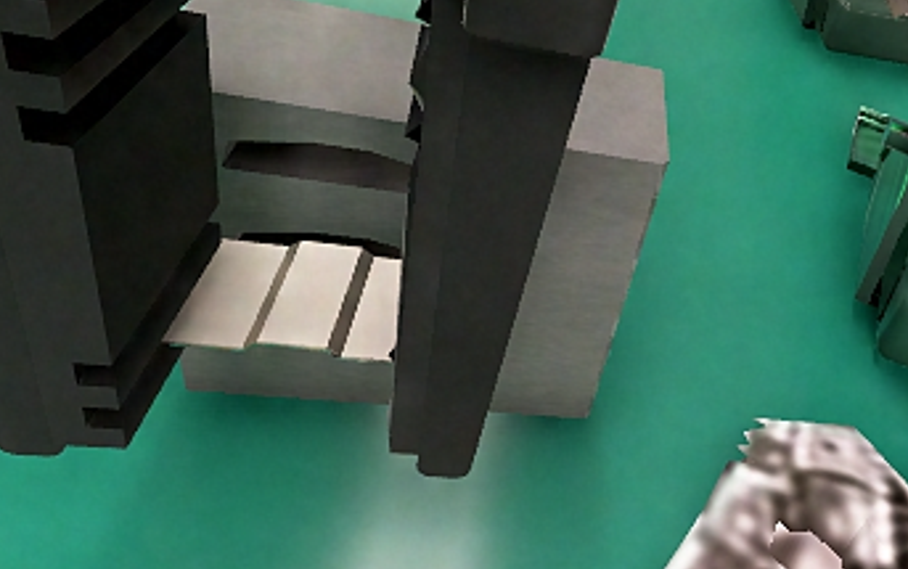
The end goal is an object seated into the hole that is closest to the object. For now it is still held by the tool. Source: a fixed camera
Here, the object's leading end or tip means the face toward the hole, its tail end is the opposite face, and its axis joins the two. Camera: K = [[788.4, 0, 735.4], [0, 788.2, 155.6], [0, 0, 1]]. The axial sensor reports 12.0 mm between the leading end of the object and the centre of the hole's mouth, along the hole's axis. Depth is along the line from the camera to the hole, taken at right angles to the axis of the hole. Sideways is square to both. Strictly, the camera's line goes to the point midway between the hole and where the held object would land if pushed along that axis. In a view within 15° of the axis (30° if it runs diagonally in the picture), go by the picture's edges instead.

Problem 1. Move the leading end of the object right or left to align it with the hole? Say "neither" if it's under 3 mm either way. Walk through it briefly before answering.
Leading end at (322, 255), hole at (332, 164)
Gap along the axis ≈ 12.0 mm
Pushed straight in, it lands at (359, 165)
Its miss has a component of 25.8 px right
Scale that way ≈ 11.62 px/mm
Offset = 25.8 / 11.62 = 2.2 mm
Answer: neither
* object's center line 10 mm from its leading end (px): (282, 355)
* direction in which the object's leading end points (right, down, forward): [-0.11, -0.63, 0.77]
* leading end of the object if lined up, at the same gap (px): (290, 255)
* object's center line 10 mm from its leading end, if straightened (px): (282, 353)
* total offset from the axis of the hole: 2.5 mm
